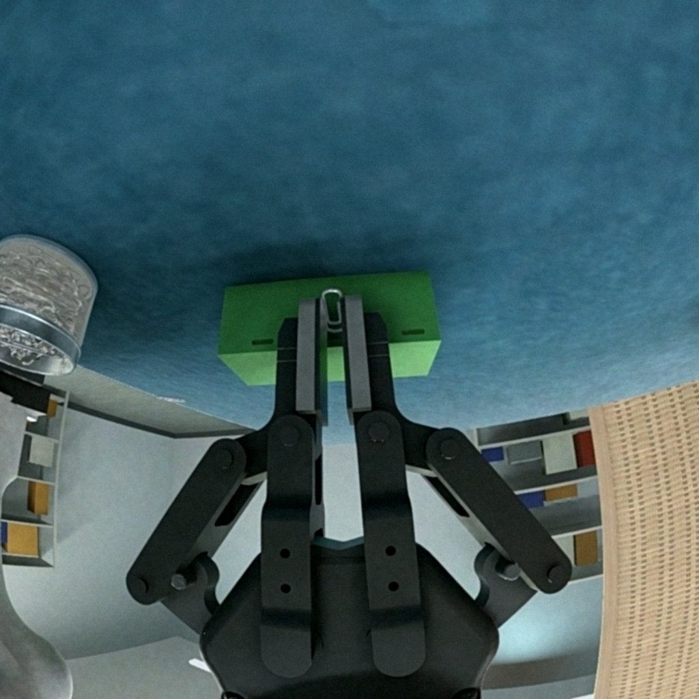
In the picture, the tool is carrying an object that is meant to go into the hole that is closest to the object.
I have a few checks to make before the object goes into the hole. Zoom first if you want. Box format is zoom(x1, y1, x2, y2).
zoom(270, 260, 370, 360)
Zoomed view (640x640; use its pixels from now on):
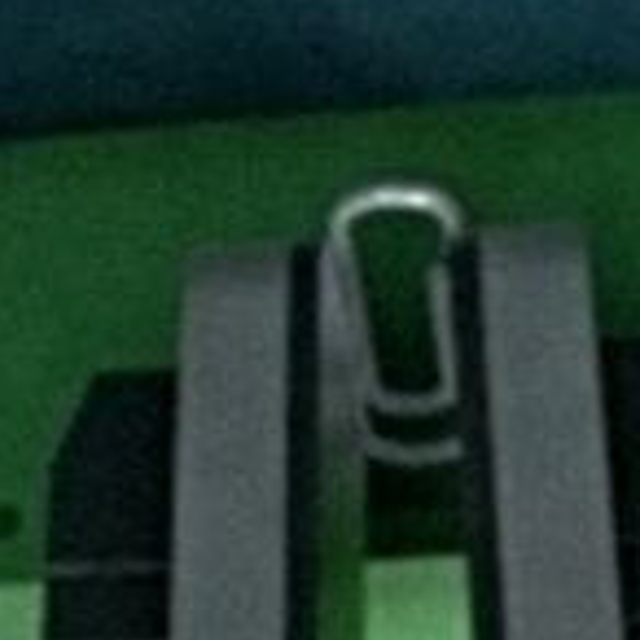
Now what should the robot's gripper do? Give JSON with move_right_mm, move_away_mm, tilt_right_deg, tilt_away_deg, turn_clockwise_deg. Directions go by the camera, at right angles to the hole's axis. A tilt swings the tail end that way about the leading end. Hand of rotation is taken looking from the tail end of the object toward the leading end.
{"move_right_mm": -0.2, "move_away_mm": -2.2, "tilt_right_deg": -1, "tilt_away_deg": 0, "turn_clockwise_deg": 0}
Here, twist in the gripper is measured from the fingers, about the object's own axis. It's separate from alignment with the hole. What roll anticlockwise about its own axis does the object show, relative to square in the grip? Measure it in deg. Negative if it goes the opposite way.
0.1
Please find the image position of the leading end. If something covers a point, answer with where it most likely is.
[423, 457]
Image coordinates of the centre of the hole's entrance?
[426, 492]
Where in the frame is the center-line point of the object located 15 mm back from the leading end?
[402, 332]
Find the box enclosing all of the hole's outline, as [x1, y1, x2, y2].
[352, 471, 502, 514]
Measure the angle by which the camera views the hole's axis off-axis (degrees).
25.9
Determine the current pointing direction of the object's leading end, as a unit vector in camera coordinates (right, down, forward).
[0.04, 0.40, 0.92]
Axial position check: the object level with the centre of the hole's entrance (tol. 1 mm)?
Yes
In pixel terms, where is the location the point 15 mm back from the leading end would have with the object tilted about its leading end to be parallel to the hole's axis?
[395, 332]
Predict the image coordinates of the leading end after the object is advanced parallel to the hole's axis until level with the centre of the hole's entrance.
[423, 459]
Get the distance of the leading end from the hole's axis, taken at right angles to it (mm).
2.2
